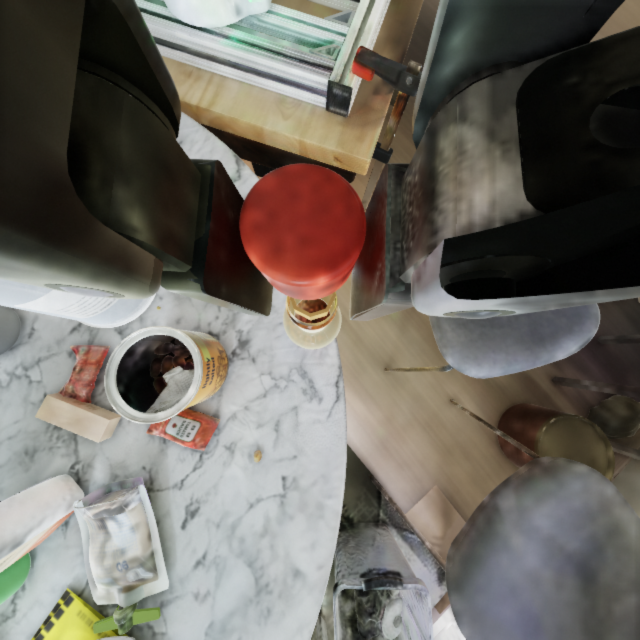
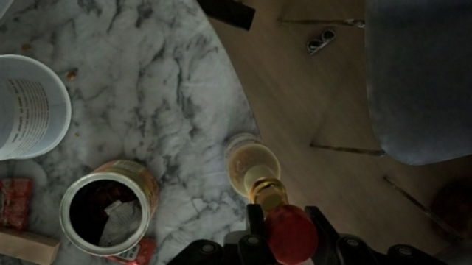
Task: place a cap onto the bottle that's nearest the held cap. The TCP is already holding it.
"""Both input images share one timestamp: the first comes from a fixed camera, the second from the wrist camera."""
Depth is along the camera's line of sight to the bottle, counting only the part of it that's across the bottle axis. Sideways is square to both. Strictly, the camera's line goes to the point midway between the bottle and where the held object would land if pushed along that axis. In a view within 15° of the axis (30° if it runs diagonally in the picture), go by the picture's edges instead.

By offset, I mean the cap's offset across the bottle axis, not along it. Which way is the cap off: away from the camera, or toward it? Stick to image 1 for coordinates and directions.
away

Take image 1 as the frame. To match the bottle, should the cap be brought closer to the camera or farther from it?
Closer

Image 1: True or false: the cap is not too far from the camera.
False

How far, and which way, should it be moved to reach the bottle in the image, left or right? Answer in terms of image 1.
0.8 mm right

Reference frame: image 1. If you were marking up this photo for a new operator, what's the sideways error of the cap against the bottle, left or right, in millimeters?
Left, 0.8 mm

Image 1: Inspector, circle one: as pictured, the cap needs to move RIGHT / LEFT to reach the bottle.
Right
